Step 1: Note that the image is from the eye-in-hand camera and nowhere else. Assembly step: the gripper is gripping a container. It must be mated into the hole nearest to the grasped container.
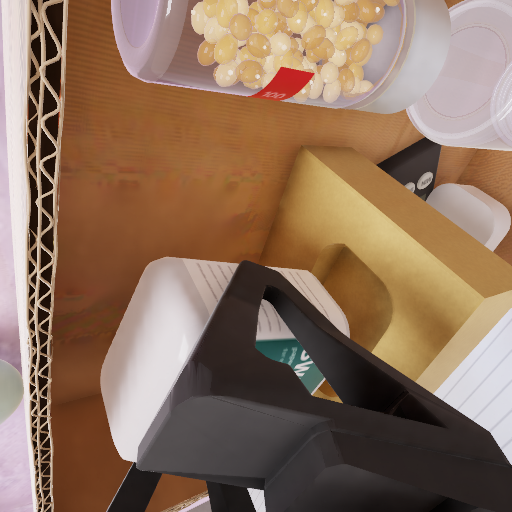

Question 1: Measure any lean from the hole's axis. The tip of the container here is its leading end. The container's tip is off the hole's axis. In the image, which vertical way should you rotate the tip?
Up
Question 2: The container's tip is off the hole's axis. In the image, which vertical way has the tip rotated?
Down
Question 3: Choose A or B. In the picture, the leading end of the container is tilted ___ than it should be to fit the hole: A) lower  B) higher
A
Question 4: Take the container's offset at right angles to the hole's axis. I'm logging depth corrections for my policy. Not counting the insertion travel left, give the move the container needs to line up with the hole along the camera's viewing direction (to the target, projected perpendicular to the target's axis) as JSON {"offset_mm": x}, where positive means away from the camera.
{"offset_mm": -7.6}
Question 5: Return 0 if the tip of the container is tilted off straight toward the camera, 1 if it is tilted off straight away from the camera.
1
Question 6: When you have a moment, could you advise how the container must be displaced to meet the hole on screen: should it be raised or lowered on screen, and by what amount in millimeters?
Raised, 5.4 mm
